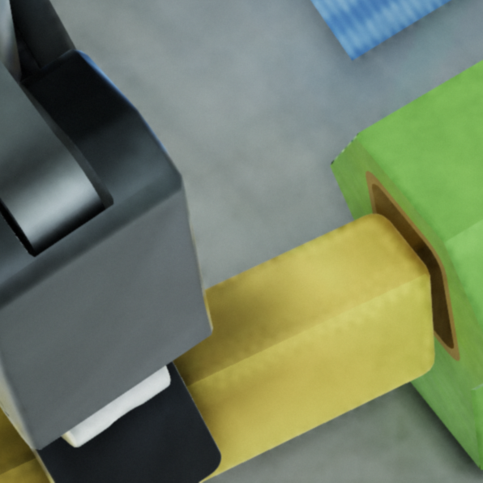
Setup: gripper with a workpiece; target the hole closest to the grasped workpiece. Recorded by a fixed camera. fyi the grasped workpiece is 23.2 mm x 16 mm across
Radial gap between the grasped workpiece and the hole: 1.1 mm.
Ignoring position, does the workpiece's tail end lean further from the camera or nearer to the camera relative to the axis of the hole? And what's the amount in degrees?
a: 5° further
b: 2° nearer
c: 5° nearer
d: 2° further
c
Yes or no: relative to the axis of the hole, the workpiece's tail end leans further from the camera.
No
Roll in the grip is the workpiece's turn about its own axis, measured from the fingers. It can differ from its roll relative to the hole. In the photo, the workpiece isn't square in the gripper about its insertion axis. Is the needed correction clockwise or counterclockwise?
Counterclockwise
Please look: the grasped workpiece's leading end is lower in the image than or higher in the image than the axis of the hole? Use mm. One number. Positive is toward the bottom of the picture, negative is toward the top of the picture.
2
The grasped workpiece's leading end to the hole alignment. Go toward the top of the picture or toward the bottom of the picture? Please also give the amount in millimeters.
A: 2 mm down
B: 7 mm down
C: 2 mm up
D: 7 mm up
C
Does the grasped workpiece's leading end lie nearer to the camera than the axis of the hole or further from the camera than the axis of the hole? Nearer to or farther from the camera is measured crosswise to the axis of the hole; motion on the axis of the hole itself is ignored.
Further
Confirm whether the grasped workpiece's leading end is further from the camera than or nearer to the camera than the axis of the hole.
Further
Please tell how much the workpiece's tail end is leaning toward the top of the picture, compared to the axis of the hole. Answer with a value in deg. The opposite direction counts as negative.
6
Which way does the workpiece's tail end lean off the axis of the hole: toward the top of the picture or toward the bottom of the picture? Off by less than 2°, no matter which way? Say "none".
Up
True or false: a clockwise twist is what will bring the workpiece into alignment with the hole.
True
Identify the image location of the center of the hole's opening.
(413, 267)
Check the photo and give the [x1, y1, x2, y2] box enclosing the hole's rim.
[369, 175, 455, 356]
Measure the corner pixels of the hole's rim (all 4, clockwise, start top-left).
(369, 175), (439, 260), (455, 356), (388, 273)
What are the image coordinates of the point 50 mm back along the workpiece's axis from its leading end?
(105, 432)
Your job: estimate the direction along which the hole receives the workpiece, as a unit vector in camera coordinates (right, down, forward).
[0.83, -0.49, 0.25]
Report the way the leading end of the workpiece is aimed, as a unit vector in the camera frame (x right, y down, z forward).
[0.86, -0.40, 0.32]
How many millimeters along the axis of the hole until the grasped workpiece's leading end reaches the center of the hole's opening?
1 mm
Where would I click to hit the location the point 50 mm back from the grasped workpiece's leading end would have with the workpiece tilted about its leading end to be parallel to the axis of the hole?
(117, 465)
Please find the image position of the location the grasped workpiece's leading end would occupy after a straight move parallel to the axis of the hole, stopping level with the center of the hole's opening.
(419, 283)
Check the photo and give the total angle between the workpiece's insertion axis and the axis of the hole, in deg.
7°
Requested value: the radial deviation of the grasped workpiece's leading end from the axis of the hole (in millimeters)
3 mm
